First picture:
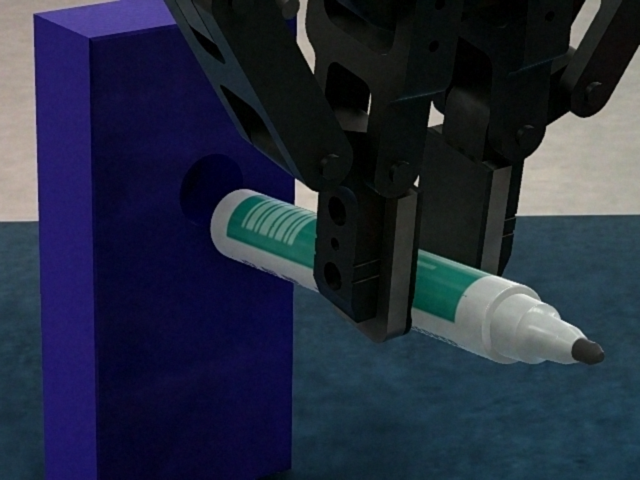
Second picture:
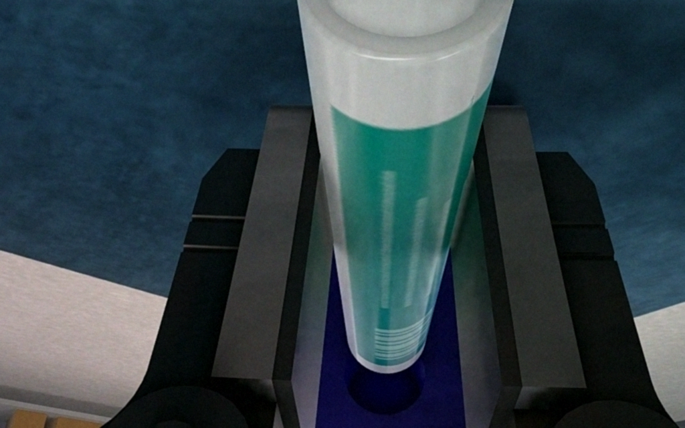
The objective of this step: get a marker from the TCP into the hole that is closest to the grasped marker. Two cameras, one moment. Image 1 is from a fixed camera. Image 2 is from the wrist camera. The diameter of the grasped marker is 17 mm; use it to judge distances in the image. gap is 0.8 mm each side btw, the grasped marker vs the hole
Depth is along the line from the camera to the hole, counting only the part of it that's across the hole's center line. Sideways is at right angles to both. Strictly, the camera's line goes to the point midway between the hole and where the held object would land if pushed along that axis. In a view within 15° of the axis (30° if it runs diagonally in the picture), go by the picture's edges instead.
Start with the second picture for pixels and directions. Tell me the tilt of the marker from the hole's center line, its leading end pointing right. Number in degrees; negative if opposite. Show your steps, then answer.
Leading end at [386, 334]
50 mm back along its center line: [391, 246]
If it were straight, that would be at [388, 220]
The difference has a component of 2.8 px right
At about 6.65 px/mm, that's 2.8 / 6.65 = 0.4 mm
Its tail end leans asin(0.4 / 50) = 0° that way
Answer: 0
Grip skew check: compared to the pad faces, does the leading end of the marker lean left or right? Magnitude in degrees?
0 deg
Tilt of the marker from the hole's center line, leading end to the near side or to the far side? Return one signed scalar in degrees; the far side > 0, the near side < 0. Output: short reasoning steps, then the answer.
Leading end at [386, 334]
50 mm back along its center line: [391, 246]
If it were straight, that would be at [388, 220]
The difference has a component of 25.2 px to the near side
At about 5.82 px/mm, that's 25.2 / 5.82 = 4.3 mm
Its tail end leans asin(4.3 / 50) = 5° that way, so its leading end points to the far side
Answer: 5
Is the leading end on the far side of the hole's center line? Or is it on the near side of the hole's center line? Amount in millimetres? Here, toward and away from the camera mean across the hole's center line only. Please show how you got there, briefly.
The second picture: leading end at [386, 334], hole at [384, 373]
The first picture: leading end at [239, 223], hole at [211, 190]
Let g be the gap along the axis, d the offset away from the second picture's camera, and s the offset to the right in the second picture
s ≈ 0.2 mm
In the second picture it looks 8.2 mm out along the axis: 0.29 g + 0.96 d = 8.2
In the first picture it looks 9.5 mm out along the axis: 0.61 g + 0.46 d - 0.65 s = 9.5
Solving: g = 12.1 mm, d = 4.9 mm
Answer: far side, 4.9 mm
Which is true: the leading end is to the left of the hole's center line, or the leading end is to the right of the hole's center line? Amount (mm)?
right, 0.2 mm
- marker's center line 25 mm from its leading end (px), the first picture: [297, 245]
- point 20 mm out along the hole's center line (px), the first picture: [257, 213]
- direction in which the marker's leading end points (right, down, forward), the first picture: [-0.57, -0.21, 0.80]
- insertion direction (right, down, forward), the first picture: [-0.58, -0.29, 0.76]
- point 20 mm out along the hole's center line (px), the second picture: [385, 344]
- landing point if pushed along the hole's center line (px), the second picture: [385, 352]
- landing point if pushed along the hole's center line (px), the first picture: [212, 209]
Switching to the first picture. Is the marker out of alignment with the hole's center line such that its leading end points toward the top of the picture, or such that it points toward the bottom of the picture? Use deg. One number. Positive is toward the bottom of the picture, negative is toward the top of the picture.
4
